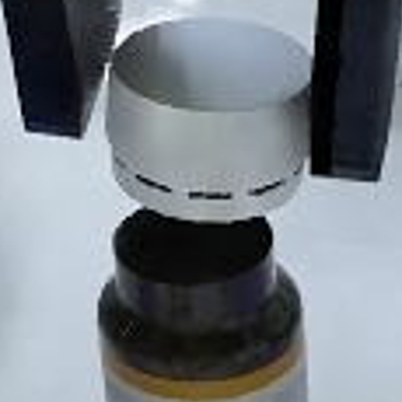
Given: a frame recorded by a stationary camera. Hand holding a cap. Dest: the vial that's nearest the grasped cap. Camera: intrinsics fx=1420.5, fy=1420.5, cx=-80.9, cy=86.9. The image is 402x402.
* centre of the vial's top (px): [191, 237]
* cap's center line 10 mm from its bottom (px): [210, 89]
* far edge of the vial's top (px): [188, 195]
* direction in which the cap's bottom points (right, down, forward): [0.06, 0.87, 0.49]
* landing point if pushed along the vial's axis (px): [213, 250]
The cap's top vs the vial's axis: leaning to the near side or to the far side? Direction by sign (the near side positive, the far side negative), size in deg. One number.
+2
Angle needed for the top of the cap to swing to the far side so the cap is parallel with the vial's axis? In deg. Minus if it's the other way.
+2
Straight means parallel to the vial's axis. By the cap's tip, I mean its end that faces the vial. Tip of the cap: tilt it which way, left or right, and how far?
6° to the right
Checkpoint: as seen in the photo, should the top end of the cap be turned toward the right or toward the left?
left
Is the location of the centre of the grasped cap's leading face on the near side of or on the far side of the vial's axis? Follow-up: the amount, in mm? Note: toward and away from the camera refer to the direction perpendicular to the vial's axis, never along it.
near side, 2.8 mm
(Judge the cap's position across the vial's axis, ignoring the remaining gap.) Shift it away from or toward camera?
Away
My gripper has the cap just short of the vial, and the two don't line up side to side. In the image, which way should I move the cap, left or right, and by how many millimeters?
Left, 2.3 mm
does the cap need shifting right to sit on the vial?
no
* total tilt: 6°
